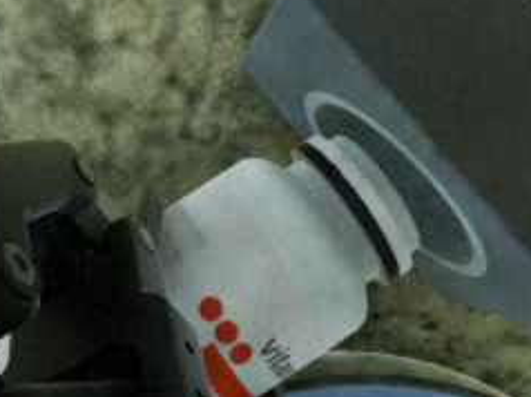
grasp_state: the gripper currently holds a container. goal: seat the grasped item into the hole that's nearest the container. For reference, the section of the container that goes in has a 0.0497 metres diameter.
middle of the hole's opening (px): (388, 184)
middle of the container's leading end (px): (375, 192)
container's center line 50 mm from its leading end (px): (208, 302)
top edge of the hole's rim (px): (314, 108)
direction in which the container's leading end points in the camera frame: [0.83, -0.55, 0.02]
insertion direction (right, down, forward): [0.75, -0.66, 0.06]
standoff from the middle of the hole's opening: 2.9 mm
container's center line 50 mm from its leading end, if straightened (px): (225, 326)
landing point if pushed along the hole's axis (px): (383, 184)
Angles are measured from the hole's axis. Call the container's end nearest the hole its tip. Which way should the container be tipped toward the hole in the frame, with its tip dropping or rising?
rising
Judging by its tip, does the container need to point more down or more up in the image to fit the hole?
up
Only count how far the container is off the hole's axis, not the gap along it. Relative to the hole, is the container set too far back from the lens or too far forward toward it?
Too far back from the lens, 3.1 mm.
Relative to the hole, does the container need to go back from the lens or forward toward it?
Forward toward the lens, 3.1 mm.
